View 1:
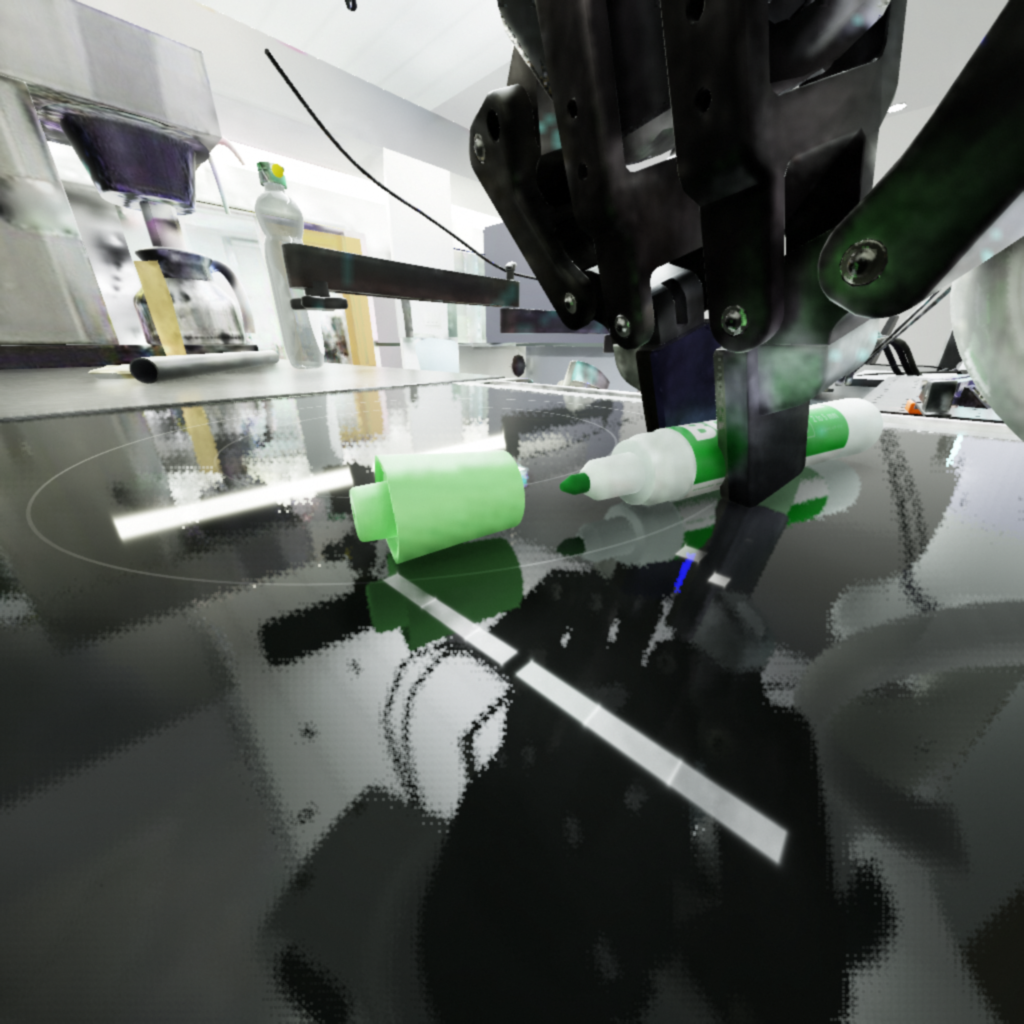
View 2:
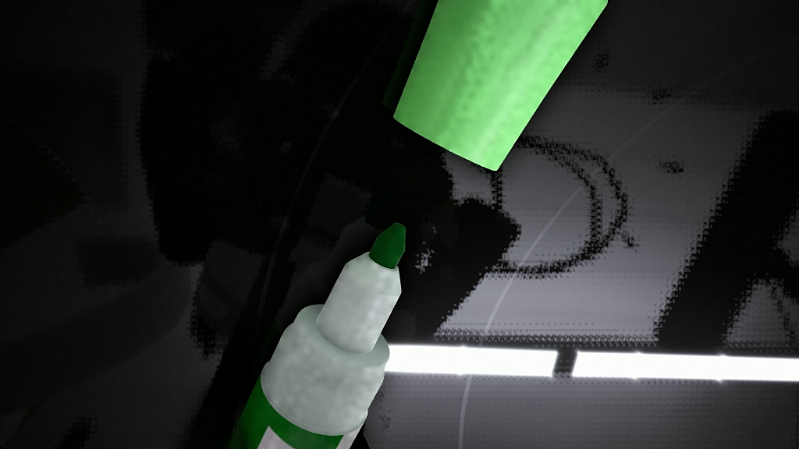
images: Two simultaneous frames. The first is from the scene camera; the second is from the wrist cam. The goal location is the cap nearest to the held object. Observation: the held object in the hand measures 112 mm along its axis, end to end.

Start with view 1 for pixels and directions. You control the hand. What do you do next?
It's lined up and straight, so slide it straight in.
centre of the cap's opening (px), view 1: (506, 489)
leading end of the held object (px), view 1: (561, 487)
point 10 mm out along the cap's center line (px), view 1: (549, 481)
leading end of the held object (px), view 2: (400, 224)
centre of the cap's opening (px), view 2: (445, 143)
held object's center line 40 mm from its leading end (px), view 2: (292, 437)
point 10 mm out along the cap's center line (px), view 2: (410, 209)
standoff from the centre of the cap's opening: 13 mm
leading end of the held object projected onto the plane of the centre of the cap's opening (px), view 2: (443, 141)
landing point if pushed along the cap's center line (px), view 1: (506, 497)
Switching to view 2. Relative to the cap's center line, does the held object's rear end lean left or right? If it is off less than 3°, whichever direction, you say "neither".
neither
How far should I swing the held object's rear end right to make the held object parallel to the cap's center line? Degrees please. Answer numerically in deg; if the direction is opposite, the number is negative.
0
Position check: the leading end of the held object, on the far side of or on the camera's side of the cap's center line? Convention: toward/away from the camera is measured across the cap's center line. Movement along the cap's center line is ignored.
far side
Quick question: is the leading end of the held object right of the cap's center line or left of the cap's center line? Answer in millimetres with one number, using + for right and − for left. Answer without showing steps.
0
